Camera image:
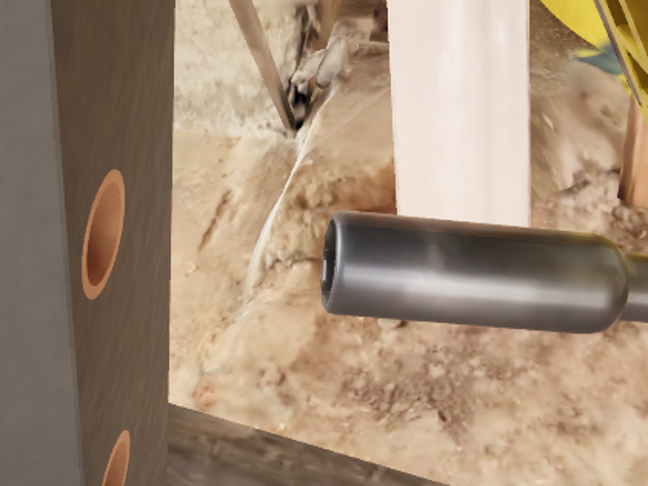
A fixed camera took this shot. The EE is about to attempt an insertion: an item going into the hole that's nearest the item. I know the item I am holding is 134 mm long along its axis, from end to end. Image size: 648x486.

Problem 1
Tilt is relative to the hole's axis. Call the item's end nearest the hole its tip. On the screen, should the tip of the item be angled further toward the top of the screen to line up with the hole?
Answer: Yes
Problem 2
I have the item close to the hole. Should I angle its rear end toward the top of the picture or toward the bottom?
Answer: Bottom
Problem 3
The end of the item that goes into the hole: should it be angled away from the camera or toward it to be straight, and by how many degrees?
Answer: Away from the camera, 11.1°
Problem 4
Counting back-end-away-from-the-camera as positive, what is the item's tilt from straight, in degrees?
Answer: 11.1 degrees
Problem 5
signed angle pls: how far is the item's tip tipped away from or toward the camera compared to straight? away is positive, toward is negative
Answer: -11.1°
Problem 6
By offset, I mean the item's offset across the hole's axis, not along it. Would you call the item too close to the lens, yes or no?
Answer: Yes
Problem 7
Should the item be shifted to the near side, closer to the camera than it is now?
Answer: No
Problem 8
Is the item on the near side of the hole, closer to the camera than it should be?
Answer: Yes
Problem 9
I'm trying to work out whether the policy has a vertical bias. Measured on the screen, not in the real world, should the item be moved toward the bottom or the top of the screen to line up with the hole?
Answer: Bottom
